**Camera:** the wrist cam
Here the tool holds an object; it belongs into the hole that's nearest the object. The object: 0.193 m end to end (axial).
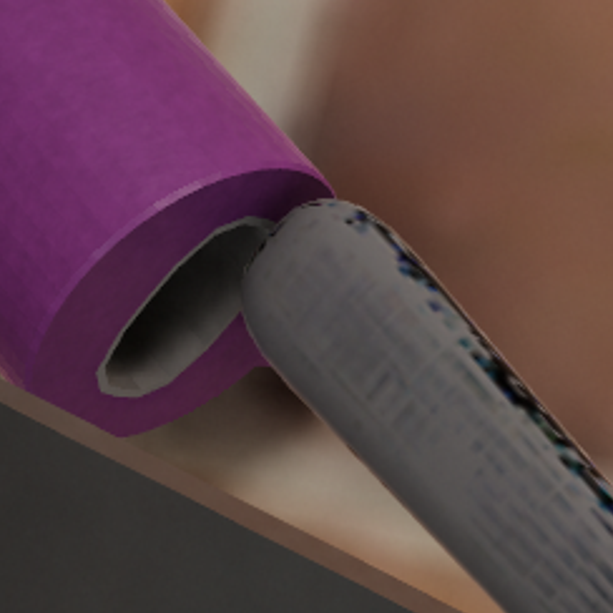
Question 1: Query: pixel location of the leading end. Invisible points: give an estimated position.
(279, 239)
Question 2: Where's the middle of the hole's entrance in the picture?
(191, 308)
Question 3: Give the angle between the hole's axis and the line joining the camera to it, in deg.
60°
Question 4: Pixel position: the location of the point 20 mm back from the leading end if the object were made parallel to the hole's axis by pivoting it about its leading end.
(422, 401)
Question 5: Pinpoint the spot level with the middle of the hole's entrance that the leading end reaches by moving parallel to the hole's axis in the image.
(267, 225)
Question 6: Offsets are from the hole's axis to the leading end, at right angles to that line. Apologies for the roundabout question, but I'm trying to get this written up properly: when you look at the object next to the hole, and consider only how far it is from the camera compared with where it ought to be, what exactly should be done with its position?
Move it farther from the camera
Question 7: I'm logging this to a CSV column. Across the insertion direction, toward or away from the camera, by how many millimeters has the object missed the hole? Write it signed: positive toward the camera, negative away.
2.6
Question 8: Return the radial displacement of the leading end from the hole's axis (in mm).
9.8 mm
